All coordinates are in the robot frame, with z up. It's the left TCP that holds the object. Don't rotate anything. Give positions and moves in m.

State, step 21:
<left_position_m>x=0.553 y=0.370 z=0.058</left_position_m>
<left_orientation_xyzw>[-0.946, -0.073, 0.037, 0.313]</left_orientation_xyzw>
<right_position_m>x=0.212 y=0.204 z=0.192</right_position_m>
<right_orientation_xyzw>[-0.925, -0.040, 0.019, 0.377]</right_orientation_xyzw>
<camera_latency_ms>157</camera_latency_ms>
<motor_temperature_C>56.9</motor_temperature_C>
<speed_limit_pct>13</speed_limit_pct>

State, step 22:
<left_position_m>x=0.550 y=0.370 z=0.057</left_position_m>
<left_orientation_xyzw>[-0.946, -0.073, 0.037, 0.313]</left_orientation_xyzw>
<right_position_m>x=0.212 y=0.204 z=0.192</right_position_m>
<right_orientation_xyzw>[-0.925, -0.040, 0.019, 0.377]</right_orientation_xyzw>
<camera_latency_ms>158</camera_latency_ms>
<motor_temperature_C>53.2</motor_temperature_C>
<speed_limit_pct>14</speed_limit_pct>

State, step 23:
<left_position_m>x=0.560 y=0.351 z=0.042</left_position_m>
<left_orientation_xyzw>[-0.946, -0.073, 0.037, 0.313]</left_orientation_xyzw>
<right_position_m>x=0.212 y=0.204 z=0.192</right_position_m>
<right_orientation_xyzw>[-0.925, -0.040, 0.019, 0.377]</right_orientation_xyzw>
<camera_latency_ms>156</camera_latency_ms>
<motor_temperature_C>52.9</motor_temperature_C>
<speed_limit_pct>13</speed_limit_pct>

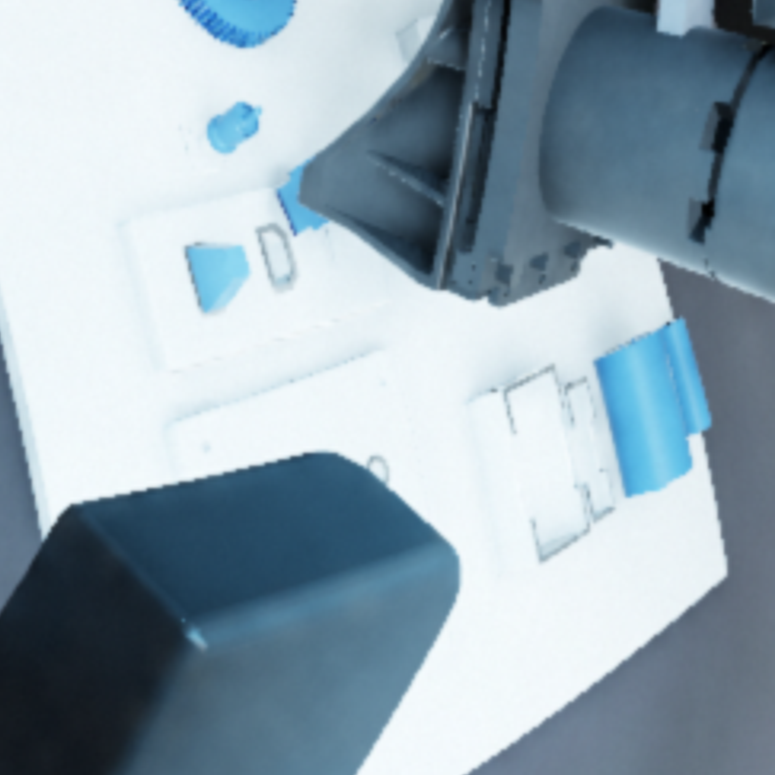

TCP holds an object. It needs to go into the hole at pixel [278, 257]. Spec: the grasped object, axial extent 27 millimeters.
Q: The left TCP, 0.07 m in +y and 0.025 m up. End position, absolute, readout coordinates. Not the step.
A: x=0.560 y=0.421 z=0.067
